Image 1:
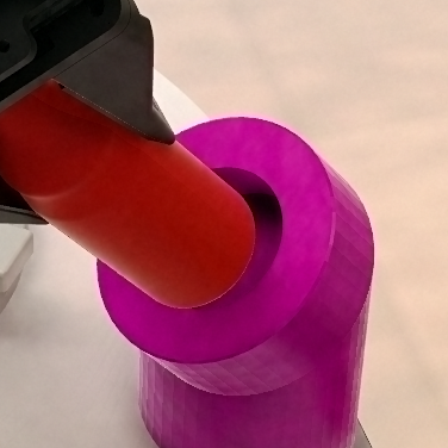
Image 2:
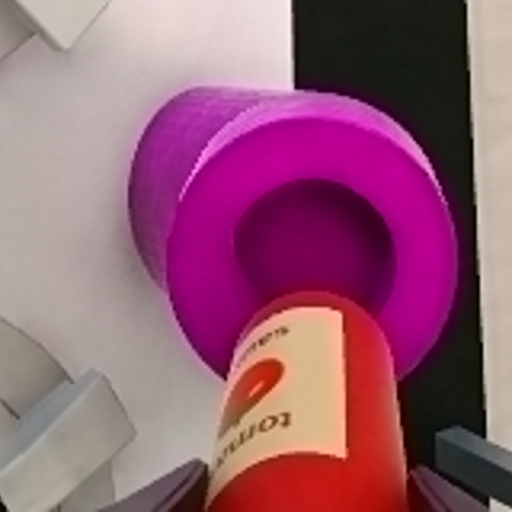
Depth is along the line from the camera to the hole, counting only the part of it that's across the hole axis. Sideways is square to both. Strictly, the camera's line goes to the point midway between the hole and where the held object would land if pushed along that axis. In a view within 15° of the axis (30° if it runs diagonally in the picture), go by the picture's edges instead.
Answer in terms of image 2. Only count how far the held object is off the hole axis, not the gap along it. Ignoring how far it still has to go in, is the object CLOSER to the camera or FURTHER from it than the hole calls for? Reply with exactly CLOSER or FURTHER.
FURTHER
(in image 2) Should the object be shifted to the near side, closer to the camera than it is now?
Yes
